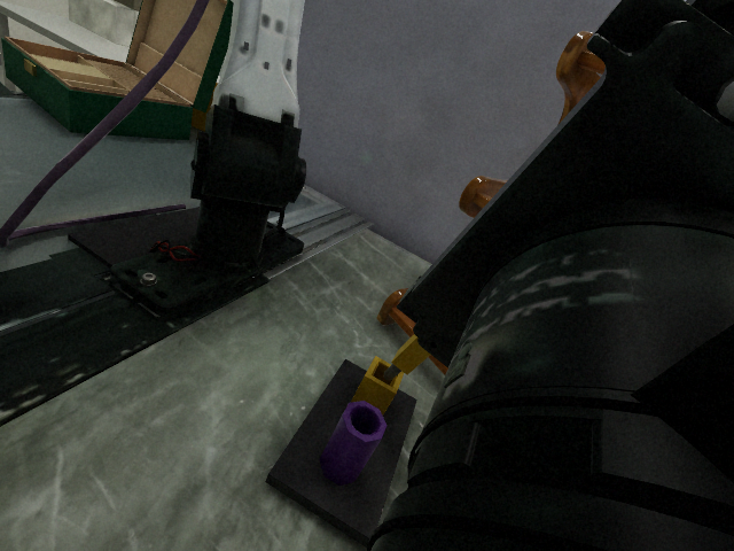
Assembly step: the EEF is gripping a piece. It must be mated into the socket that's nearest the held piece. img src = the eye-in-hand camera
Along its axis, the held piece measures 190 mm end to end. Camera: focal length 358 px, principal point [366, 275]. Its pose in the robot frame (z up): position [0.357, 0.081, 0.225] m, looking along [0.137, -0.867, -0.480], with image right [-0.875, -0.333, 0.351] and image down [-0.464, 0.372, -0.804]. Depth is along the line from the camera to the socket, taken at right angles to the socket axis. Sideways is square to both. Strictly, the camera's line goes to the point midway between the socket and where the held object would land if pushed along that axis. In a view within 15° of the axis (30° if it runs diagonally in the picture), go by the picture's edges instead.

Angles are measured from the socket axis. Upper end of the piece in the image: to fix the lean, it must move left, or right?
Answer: left
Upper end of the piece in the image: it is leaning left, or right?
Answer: right
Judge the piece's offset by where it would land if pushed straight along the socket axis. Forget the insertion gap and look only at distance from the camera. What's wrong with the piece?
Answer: Too close to the camera.
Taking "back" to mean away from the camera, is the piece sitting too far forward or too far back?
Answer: too far forward
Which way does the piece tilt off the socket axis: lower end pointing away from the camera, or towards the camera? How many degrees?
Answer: away, 8 deg
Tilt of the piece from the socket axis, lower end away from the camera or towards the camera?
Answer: away
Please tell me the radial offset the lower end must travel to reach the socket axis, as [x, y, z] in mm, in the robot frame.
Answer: [1.9, -5.0, 0.0]
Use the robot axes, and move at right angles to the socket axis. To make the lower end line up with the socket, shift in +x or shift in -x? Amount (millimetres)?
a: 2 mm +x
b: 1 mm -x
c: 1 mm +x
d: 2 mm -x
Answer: a
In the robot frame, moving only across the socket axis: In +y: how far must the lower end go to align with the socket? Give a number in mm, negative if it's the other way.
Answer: -5
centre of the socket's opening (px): [385, 373]
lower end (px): [386, 377]
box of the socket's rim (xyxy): [371, 361, 398, 386]
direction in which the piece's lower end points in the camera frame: [-0.46, 0.64, 0.61]
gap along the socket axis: 2 mm
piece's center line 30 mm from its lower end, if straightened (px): [403, 348]
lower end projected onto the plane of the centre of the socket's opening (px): [385, 379]
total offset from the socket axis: 5 mm
